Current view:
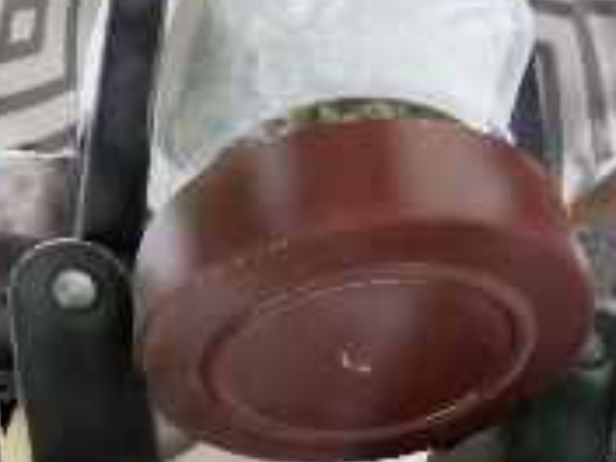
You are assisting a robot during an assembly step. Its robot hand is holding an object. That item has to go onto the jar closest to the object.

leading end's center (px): (354, 265)
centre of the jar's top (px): (350, 226)
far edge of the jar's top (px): (368, 343)
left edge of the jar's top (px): (169, 251)
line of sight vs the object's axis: 53°
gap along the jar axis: 6.1 mm
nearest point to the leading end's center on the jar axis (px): (356, 265)
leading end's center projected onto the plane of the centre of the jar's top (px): (348, 226)
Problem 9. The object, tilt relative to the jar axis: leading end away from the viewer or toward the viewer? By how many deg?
toward, 9°
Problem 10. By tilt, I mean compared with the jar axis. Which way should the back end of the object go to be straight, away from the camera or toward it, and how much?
Toward the camera, 9 degrees.
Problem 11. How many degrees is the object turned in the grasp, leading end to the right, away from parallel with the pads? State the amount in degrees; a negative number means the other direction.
-2
